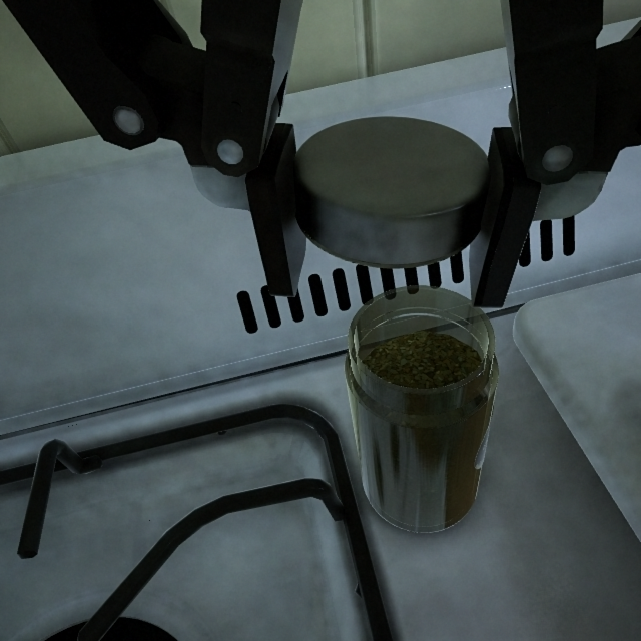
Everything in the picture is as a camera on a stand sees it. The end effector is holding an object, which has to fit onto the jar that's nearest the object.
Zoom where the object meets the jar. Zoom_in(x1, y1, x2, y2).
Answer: zoom_in(230, 70, 610, 450)
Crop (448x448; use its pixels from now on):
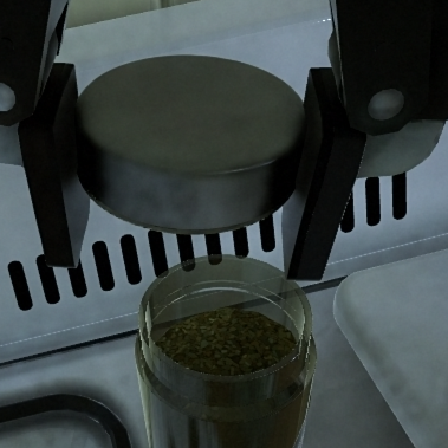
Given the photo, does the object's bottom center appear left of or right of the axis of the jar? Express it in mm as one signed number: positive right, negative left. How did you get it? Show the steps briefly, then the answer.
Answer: Bottom at (185, 164), jar at (223, 311)
Gap along the axis ≈ 34.3 mm
Pushed straight on, it lands at (189, 279)
Its miss has a component of 33.2 px left
Scale that way ≈ 4.17 px/mm
Offset = 33.2 / 4.17 = 8.0 mm
Answer: -8.0
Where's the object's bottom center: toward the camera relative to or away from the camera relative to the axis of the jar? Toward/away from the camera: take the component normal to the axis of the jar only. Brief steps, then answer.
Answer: Bottom at (185, 164), jar at (223, 311)
Gap along the axis ≈ 34.3 mm
Pushed straight on, it lands at (189, 279)
Its miss has a component of 32.3 px away from the camera
Scale that way ≈ 3.0 px/mm
Offset = 32.3 / 3.0 = 10.8 mm
Answer: away
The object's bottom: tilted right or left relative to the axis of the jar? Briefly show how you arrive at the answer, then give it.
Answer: Bottom at (185, 164)
10 mm back along its center line: (188, 122)
If it were straight, that would be at (183, 122)
The difference has a component of 5.0 px right
At about 5.1 px/mm, that's 5.0 / 5.1 = 1.0 mm
Its rear end leans asin(1.0 / 10) = 6° that way, so its bottom points left
Answer: left
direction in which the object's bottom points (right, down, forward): [0.03, 0.69, 0.73]
